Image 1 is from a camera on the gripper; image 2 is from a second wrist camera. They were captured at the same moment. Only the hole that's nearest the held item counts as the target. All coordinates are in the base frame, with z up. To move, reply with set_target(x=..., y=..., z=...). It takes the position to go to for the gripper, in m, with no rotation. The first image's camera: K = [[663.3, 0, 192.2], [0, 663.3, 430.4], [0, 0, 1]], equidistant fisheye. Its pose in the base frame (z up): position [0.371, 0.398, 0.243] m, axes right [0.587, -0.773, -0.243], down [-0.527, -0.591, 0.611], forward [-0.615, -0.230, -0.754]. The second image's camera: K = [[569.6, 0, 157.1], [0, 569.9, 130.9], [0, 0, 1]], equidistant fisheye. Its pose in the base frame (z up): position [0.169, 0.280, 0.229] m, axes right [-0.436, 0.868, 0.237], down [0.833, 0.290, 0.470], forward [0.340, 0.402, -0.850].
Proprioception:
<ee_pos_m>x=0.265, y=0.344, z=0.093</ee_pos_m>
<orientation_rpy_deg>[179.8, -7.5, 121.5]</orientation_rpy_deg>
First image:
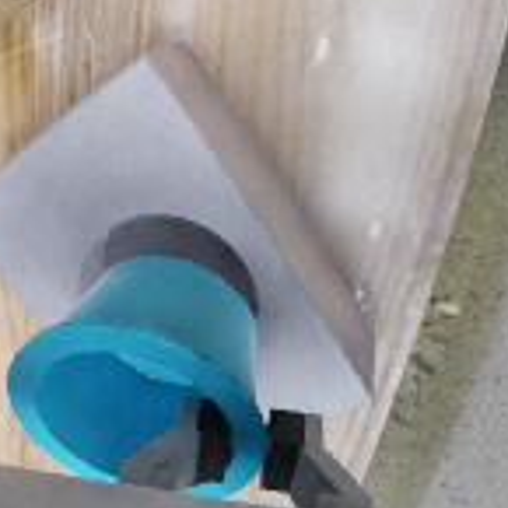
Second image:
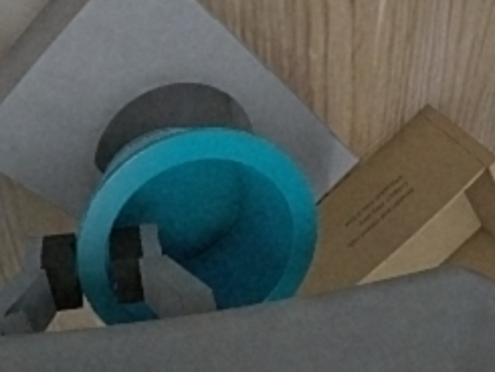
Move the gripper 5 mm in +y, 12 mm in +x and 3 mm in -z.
set_target(x=0.277, y=0.349, z=0.090)
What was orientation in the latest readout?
[179.8, -7.5, 121.5]
